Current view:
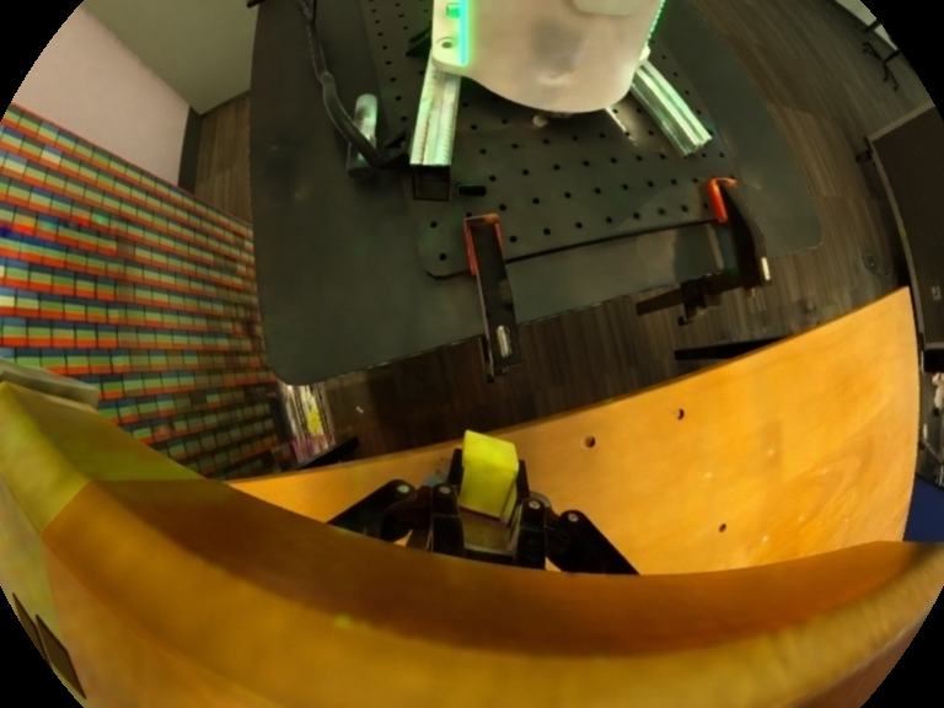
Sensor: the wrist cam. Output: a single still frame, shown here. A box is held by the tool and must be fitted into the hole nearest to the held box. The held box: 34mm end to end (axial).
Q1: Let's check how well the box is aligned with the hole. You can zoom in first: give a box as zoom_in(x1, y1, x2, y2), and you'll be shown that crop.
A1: zoom_in(400, 420, 530, 550)
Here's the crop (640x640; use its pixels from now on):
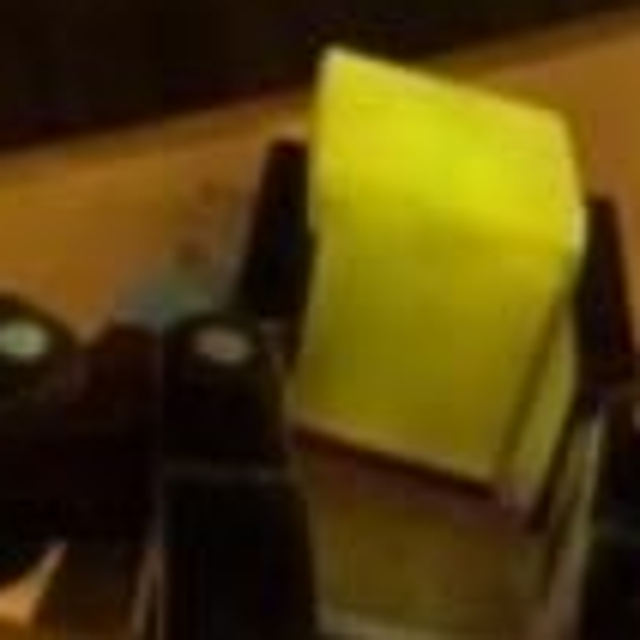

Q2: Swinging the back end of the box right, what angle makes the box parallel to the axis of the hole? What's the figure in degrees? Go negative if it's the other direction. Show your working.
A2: Leading end at (383, 375)
30 mm back along its center line: (439, 178)
If it were straight, that would be at (438, 177)
The difference has a component of 0.8 px right
At about 9.04 px/mm, that's 0.8 / 9.04 = 0.1 mm
Its back end leans asin(0.1 / 30) = 0° that way
So: 0

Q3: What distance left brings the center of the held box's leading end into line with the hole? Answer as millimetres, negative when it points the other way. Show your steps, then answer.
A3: Leading end at (383, 375), hole at (408, 396)
Gap along the axis ≈ 5.3 mm
Pushed straight in, it lands at (374, 407)
Its miss has a component of 28.9 px left
Scale that way ≈ 8.21 px/mm
Offset = 28.9 / 8.21 = 3.5 mm
So: -3.5

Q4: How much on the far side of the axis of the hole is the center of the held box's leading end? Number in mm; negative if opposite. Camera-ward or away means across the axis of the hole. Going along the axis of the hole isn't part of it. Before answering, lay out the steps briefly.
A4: Leading end at (383, 375), hole at (408, 396)
Gap along the axis ≈ 5.3 mm
Pushed straight in, it lands at (374, 407)
Its miss has a component of 19.7 px towards the camera
Scale that way ≈ 5.35 px/mm
Offset = 19.7 / 5.35 = 3.7 mm
So: -3.7
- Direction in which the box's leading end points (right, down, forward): [-0.20, 0.92, 0.33]
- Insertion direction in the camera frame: [-0.19, 0.93, 0.32]
